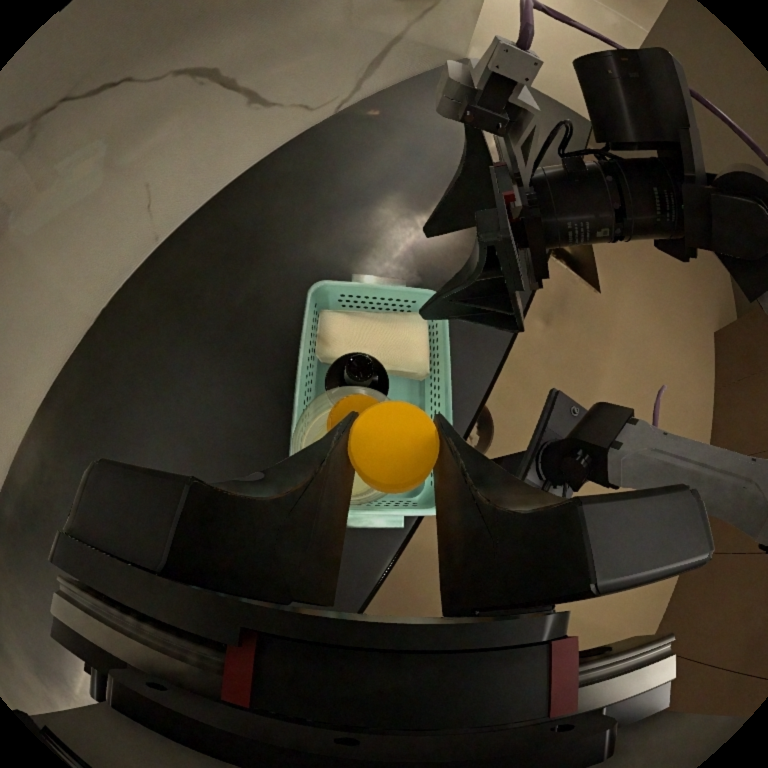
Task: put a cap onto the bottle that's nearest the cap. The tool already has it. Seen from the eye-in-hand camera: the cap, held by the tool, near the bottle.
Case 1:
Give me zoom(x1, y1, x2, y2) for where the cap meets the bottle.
zoom(260, 380, 470, 590)
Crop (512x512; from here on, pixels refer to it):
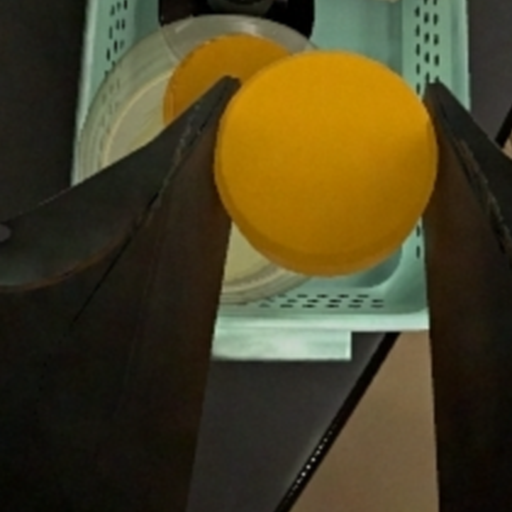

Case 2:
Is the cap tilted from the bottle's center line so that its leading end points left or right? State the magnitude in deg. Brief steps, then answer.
Leading end at (326, 176)
10 mm back along its center line: (325, 160)
If it were straight, that would be at (337, 169)
The difference has a component of 11.4 px left
At about 6.63 px/mm, that's 11.4 / 6.63 = 1.7 mm
Its top leans asin(1.7 / 10) = 10° that way, so its leading end points right
So: right, 10°

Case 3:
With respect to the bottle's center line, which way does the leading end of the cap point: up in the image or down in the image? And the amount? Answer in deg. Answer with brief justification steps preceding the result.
Leading end at (326, 176)
10 mm back along its center line: (325, 160)
If it were straight, that would be at (337, 169)
The difference has a component of 9.1 px up in the image
At about 6.64 px/mm, that's 9.1 / 6.64 = 1.4 mm
Its top leans asin(1.4 / 10) = 8° that way, so its leading end points down in the image
So: down, 8°

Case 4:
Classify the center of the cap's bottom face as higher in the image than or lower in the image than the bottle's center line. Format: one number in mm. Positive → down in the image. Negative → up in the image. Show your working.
Leading end at (326, 176), bottle at (243, 102)
Gap along the axis ≈ 23.5 mm
Pushed straight on, it lands at (306, 189)
Its miss has a component of 85.7 px down in the image
Scale that way ≈ 5.23 px/mm
Offset = 85.7 / 5.23 = 16.4 mm
So: 16.4
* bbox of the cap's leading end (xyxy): [225, 81, 428, 277]
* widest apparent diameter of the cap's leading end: 203 px
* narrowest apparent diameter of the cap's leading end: 195 px
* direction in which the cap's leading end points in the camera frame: [0.04, 0.43, 0.90]
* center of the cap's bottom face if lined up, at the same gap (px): (252, 75)
